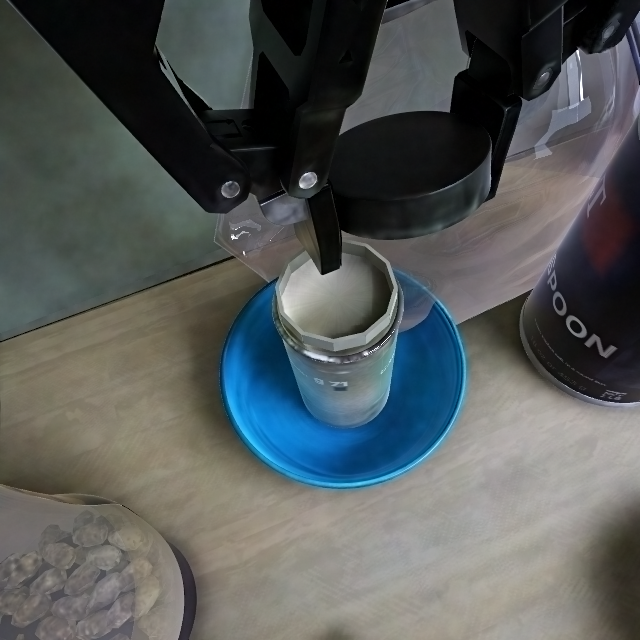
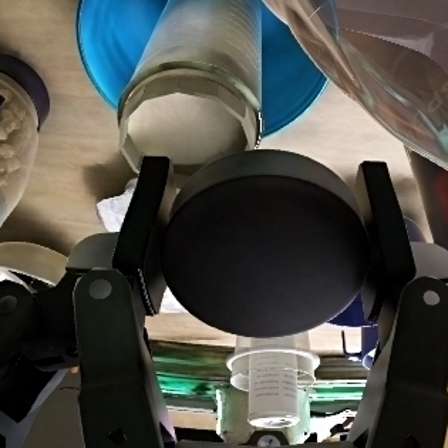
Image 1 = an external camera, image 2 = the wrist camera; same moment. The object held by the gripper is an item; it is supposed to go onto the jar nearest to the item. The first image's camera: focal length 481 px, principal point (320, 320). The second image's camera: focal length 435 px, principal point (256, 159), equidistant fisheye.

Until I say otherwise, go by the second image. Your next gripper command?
Swing the item's rear end 2 degrees right and 18 degrees farther from the camera, pivoting on its leading end. Move the item 25.0 mm left and 3.4 mm farther from the camera. Then guide it straight on.

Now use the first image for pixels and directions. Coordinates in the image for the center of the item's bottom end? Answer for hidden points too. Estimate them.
(403, 188)

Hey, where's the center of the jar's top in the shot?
(335, 286)

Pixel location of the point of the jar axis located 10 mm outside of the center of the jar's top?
(334, 271)

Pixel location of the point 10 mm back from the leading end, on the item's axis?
(399, 158)

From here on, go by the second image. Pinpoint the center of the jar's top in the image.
(184, 146)

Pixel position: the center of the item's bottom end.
(265, 238)

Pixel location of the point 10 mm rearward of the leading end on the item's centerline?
(265, 262)

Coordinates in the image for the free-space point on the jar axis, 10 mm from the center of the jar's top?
(180, 168)

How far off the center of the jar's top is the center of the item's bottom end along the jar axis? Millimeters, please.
35.5 mm

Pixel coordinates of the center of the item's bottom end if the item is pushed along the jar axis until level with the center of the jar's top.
(264, 146)

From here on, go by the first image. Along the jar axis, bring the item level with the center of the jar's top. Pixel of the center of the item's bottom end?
(396, 257)

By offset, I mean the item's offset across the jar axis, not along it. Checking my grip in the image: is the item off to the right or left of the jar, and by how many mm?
Right, 21.7 mm

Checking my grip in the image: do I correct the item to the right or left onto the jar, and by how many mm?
Left, 21.7 mm

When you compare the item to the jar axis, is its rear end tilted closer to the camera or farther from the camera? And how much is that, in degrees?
15 degrees farther

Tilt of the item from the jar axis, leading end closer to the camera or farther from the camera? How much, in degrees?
15 degrees closer
